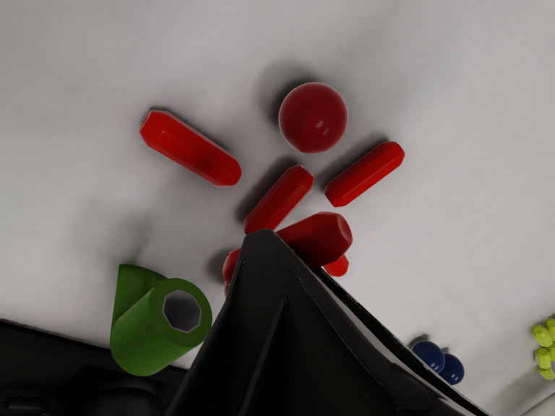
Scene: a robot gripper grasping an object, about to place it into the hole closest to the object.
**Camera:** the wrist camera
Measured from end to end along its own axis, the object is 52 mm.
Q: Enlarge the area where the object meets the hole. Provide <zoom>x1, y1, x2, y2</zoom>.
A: <zoom>120, 130, 380, 390</zoom>
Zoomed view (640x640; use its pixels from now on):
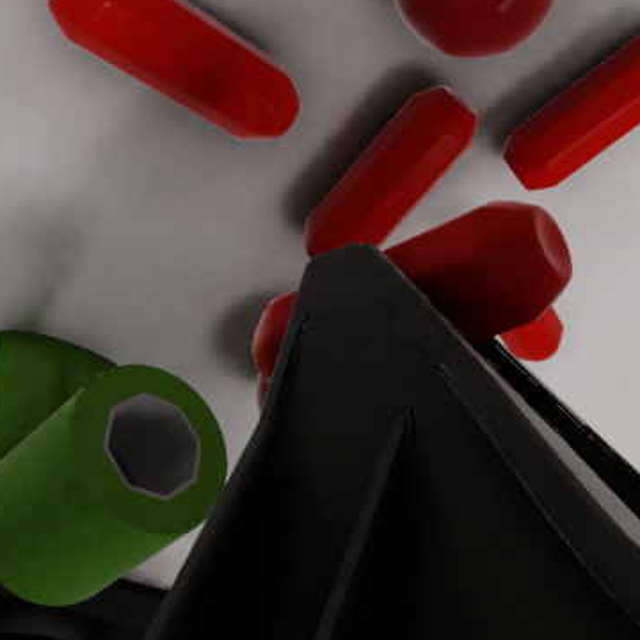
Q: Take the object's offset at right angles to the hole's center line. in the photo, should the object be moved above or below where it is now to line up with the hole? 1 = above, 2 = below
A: 1
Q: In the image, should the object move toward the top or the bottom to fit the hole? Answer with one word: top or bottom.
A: top
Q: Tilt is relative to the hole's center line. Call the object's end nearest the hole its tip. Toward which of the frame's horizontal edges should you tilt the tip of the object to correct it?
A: Toward the bottom edge
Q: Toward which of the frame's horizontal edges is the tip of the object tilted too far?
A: Toward the top edge
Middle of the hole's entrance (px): (154, 444)
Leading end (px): (276, 356)
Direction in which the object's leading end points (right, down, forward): [-0.79, 0.39, 0.48]
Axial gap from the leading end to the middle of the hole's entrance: 35.0 mm
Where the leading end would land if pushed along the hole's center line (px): (157, 446)
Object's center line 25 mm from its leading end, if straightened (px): (379, 277)
